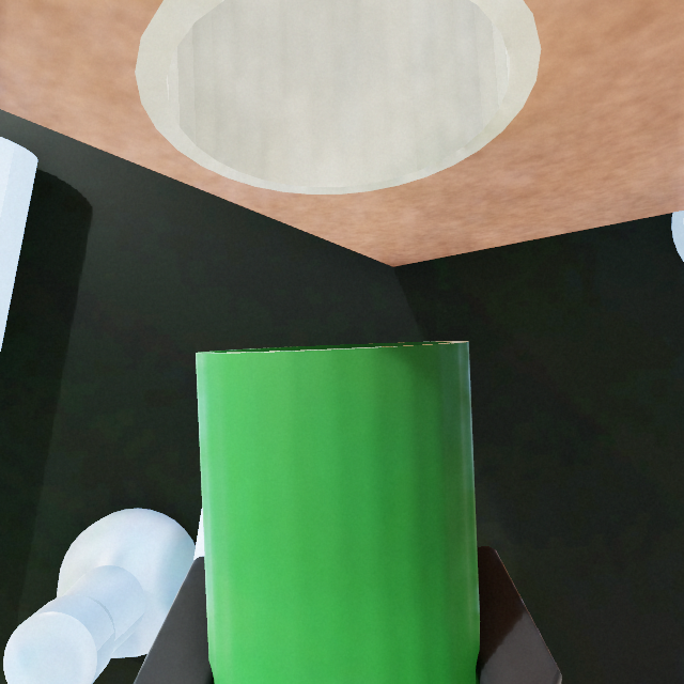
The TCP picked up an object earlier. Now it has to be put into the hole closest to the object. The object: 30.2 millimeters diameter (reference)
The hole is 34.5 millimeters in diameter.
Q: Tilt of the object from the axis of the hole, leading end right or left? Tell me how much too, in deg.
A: right, 1°
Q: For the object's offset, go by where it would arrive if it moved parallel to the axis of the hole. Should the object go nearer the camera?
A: Yes
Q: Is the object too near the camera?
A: No
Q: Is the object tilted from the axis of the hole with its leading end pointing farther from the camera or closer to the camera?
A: closer
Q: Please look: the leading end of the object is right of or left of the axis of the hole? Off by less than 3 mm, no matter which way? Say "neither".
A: neither
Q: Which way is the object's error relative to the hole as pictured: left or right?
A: Left
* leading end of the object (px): x=332, y=346
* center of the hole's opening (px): x=339, y=118
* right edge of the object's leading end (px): x=463, y=341
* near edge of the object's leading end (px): x=328, y=349
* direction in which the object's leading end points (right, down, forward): [-0.04, -1.00, -0.01]
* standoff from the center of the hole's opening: 24 mm
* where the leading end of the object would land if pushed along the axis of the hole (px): x=322, y=143
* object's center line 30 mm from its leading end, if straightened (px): x=347, y=614
